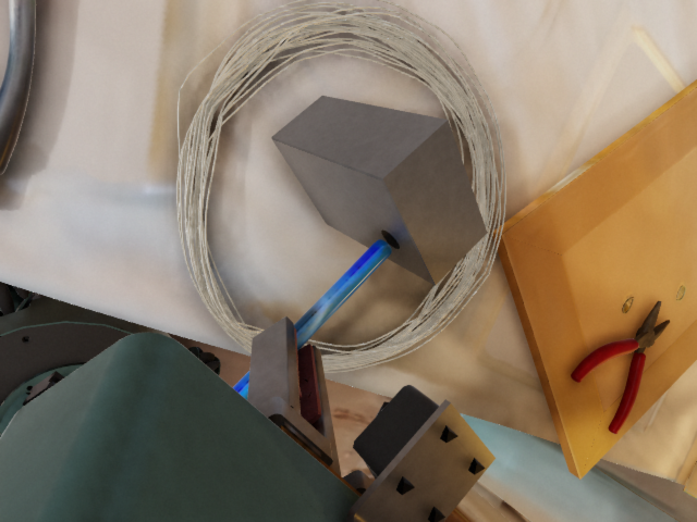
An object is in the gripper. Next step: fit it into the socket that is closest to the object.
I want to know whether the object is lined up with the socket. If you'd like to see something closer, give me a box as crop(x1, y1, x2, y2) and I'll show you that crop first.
crop(320, 210, 430, 320)
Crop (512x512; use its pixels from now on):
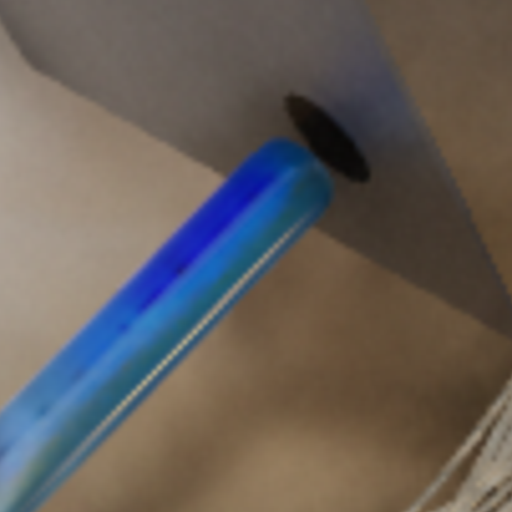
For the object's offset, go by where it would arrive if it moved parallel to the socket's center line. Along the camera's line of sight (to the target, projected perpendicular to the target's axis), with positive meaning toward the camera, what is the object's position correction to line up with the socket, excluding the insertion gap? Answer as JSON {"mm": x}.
{"mm": 4.1}
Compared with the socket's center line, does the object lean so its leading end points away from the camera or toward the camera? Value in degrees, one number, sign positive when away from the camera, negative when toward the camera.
0.1
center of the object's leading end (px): (310, 160)
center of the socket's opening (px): (327, 138)
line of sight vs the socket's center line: 72.1°
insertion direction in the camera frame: [0.71, -0.67, 0.22]
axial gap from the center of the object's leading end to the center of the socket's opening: 1.4 mm
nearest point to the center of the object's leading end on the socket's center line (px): (317, 148)
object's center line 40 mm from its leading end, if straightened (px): (10, 446)
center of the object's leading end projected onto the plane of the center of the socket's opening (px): (320, 151)
